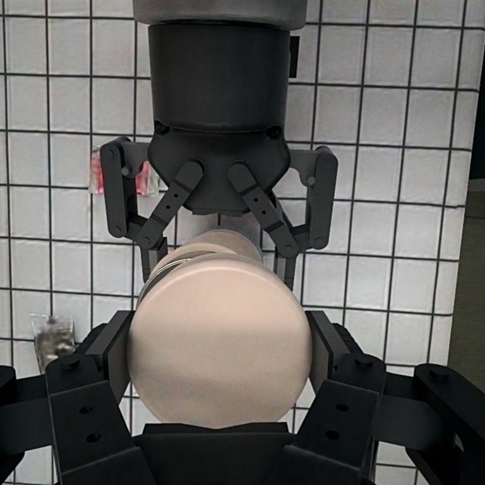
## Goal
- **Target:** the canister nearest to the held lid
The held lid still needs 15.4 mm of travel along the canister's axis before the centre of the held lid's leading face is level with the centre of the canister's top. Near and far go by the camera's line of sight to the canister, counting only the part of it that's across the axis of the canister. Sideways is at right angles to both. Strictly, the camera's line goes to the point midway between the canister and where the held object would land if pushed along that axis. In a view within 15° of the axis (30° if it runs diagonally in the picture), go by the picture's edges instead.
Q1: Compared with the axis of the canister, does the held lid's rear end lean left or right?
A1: Right
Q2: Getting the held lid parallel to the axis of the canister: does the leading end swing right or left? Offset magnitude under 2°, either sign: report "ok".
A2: Right
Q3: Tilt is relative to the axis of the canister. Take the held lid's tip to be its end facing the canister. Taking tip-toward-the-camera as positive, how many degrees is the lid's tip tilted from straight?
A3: -5 degrees
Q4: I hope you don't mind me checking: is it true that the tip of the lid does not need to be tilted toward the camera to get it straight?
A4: No
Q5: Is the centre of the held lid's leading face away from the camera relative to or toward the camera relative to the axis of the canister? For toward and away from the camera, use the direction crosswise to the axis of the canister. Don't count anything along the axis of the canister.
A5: Toward
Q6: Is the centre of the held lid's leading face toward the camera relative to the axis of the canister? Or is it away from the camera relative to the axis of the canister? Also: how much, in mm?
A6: Toward, 6 mm
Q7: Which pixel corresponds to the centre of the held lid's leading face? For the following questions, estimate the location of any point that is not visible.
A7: [221, 329]
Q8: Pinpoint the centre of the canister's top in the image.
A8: [195, 318]
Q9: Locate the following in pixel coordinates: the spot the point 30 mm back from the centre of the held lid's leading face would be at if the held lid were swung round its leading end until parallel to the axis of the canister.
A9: [212, 358]
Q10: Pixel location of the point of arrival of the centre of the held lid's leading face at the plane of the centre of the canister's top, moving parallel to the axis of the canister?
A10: [225, 317]
